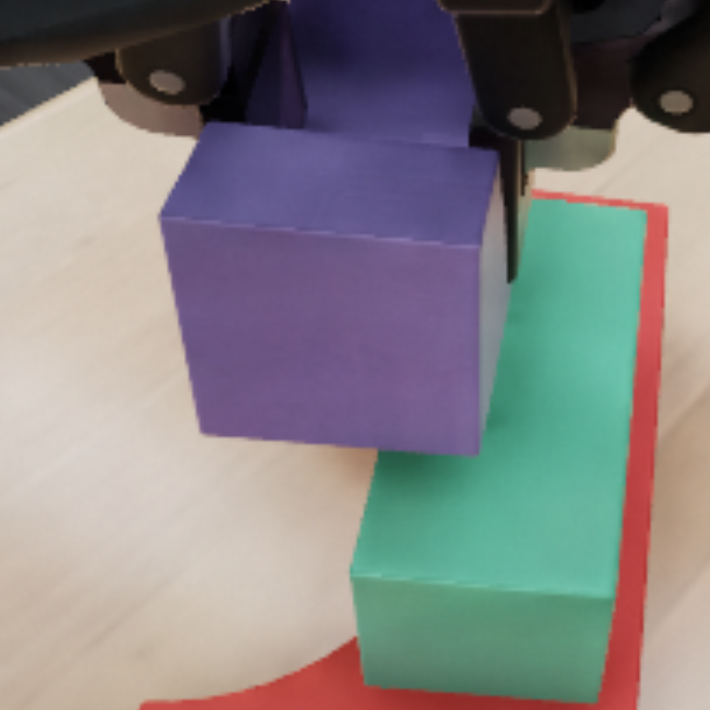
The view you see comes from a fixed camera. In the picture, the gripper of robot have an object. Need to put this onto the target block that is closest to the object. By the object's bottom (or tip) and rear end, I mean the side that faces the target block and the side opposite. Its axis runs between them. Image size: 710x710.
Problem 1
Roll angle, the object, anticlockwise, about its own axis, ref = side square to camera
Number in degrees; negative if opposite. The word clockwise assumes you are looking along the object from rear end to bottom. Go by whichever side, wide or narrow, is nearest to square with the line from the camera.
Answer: -12
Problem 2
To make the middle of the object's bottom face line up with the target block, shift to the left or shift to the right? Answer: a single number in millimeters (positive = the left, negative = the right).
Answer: -18.6
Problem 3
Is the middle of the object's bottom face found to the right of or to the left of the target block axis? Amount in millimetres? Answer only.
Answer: Left, 18.6 mm
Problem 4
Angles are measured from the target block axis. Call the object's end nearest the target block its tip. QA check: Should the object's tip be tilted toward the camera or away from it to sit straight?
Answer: The tip should be tilted 6° away from the camera.
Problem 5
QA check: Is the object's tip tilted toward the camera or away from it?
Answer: The tip is tilted 6° toward the camera.
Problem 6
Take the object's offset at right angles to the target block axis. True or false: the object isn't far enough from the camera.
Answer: False
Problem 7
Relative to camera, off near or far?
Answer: Far
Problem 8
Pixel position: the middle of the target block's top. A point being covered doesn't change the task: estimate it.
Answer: [519, 364]
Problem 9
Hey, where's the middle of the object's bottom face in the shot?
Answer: [395, 260]
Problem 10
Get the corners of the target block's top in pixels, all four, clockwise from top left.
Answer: [440, 184], [649, 205], [620, 596], [345, 577]
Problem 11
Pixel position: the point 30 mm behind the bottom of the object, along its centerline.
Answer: [391, 105]
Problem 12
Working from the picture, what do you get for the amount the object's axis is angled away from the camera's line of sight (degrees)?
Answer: 48°
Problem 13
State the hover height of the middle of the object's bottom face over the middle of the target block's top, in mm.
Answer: 9.2 mm
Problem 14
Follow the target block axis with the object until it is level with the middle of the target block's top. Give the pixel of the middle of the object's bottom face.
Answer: [398, 297]
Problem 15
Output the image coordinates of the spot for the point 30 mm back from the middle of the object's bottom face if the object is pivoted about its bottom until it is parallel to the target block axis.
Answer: [386, 119]
